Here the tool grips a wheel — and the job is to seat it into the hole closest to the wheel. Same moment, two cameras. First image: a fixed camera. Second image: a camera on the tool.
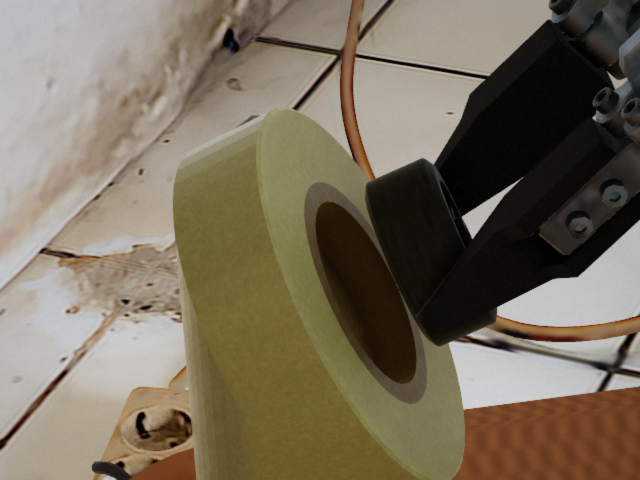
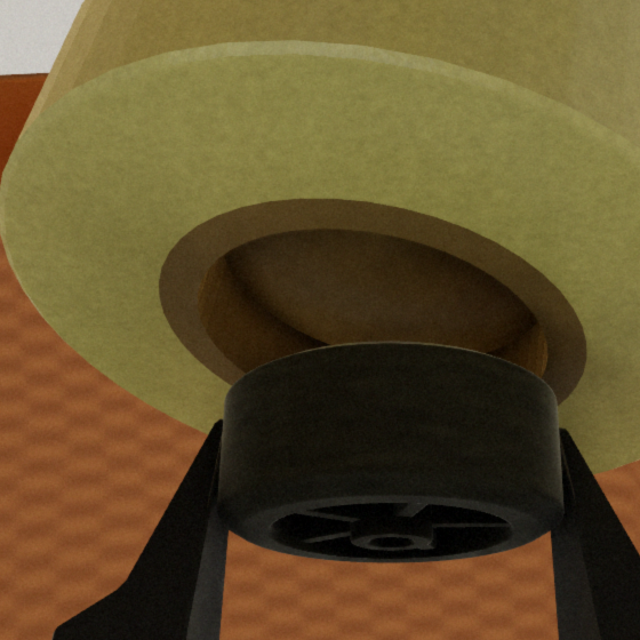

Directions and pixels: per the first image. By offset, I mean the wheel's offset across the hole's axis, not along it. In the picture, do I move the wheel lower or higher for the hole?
Move it lower in the picture.
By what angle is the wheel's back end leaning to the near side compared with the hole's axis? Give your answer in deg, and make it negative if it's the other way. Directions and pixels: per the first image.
-11.5
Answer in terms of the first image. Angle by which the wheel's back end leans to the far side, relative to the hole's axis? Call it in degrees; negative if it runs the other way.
11.5
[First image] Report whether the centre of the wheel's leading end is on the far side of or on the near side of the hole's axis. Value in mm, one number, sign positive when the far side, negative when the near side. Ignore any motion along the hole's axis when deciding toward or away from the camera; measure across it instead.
3.1
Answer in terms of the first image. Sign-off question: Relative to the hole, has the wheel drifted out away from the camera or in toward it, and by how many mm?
Out away from the camera, 3.1 mm
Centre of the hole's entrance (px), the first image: (367, 292)
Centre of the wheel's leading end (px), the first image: (393, 269)
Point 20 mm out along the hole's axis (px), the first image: (443, 256)
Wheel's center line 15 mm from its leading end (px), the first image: (453, 242)
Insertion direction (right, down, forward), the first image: [-0.86, 0.41, 0.32]
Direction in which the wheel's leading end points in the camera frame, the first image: [-0.91, 0.40, 0.12]
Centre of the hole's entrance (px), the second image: (371, 343)
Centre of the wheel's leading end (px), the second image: (391, 393)
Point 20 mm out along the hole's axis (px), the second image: (343, 483)
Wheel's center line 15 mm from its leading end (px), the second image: (391, 509)
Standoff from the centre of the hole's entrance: 7.1 mm
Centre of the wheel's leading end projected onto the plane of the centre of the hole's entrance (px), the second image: (400, 346)
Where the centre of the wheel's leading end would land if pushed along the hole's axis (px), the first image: (366, 281)
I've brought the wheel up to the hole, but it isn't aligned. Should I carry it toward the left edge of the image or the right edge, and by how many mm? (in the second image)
The left edge, 3.7 mm
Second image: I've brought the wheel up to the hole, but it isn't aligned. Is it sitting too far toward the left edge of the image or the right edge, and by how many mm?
The right edge, 3.7 mm
